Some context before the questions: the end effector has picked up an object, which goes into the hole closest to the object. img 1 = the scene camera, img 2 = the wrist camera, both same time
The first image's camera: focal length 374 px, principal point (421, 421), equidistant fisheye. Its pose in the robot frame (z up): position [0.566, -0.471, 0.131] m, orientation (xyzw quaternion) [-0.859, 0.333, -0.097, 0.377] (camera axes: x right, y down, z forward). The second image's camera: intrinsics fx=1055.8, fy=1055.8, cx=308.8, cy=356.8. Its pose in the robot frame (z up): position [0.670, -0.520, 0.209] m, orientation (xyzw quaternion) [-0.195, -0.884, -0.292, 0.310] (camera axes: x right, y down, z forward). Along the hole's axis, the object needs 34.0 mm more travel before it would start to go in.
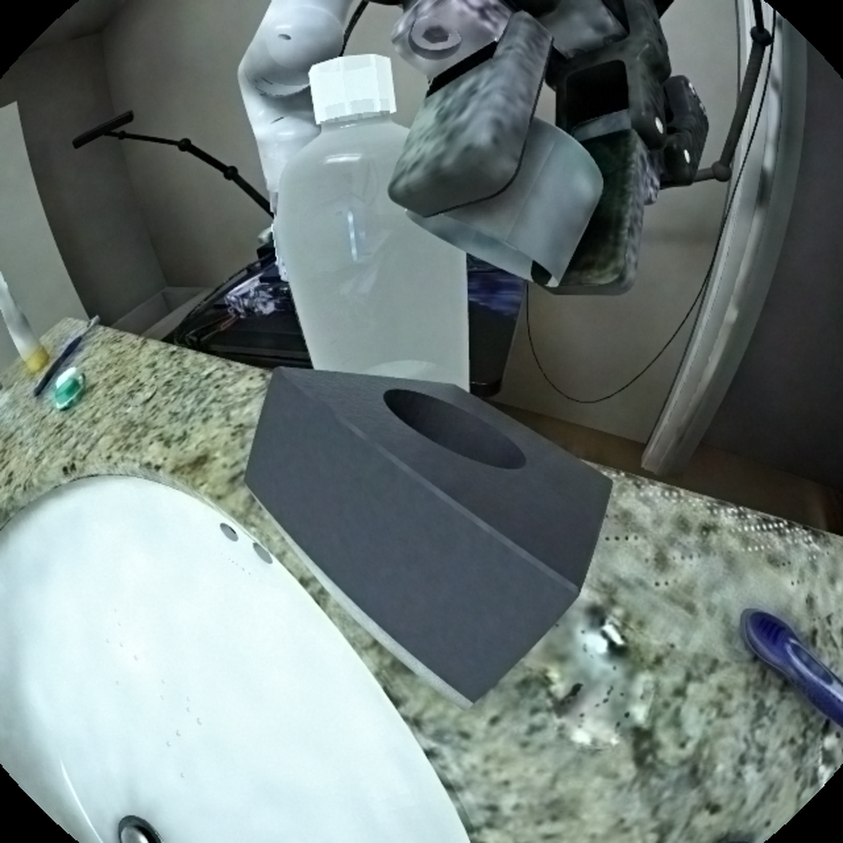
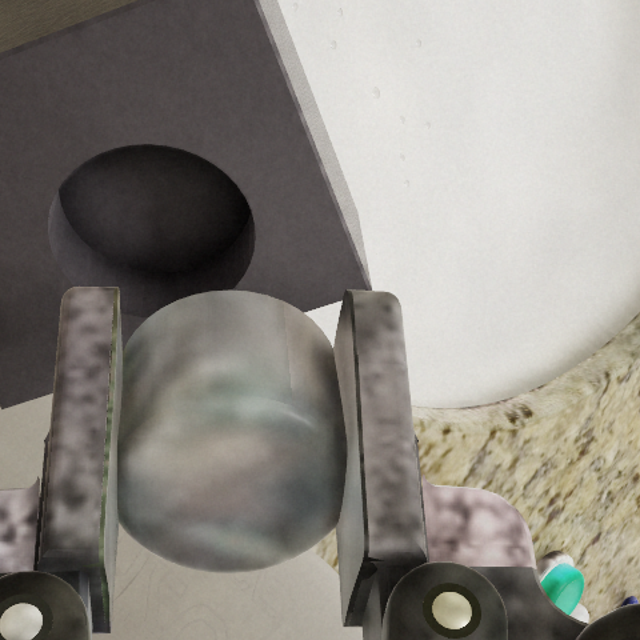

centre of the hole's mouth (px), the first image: (456, 425)
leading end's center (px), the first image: (481, 248)
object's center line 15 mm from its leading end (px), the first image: (515, 181)
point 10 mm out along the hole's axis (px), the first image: (477, 382)
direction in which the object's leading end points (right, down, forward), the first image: [-0.42, 0.85, 0.32]
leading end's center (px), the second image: (229, 382)
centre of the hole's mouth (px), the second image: (152, 236)
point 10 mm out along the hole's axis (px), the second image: (149, 272)
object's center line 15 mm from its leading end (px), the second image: (230, 455)
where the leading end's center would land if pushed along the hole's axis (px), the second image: (228, 246)
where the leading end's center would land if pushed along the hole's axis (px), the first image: (406, 411)

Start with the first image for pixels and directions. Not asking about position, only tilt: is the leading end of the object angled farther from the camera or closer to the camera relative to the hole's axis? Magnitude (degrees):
2 deg farther

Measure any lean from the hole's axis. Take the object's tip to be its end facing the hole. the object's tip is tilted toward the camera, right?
no

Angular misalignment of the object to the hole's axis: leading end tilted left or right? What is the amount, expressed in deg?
1 deg left

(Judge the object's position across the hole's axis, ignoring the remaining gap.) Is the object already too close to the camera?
Yes

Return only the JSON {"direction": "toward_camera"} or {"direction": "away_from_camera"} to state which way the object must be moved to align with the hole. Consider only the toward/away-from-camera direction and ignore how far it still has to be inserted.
{"direction": "away_from_camera"}
